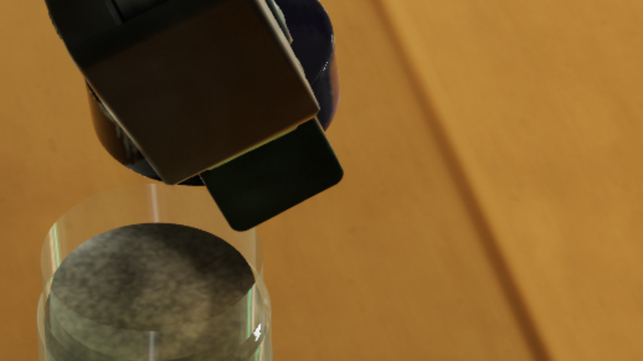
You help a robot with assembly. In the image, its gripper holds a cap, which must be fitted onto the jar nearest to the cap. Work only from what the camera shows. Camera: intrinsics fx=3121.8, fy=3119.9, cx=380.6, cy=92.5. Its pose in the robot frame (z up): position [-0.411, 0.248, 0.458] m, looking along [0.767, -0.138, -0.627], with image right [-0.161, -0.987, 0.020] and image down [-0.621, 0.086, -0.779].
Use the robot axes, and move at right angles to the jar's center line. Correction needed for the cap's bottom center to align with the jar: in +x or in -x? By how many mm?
-x, 18.3 mm
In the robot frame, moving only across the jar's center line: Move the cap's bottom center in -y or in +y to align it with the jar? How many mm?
+y, 13.8 mm
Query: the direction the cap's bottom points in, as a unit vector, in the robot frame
[0.05, -0.11, -0.99]
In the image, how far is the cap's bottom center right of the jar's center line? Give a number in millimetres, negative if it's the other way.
12.0
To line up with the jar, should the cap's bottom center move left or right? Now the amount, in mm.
Left, 12.0 mm
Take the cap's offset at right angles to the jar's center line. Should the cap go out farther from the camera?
No
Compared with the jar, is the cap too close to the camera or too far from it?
Too far
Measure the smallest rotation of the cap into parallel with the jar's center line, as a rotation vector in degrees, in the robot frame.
[6, 3, 0]
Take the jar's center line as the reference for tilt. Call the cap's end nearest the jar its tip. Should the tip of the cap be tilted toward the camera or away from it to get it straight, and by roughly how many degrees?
Toward the camera, 3.6°
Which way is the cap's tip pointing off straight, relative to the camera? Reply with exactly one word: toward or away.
away
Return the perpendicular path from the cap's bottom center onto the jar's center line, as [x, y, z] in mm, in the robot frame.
[-18.3, 13.8, 0.0]
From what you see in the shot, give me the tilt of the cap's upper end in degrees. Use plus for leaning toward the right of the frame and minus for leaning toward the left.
-6.1°
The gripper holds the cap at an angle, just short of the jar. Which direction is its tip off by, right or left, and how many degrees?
Right, 6.1 degrees
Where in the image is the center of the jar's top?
(153, 290)
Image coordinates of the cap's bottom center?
(215, 99)
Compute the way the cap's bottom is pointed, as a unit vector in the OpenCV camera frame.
[0.08, 0.73, 0.68]
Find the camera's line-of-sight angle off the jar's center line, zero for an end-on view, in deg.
47.6°
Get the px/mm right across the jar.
5.6
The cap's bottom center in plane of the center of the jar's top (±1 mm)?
No
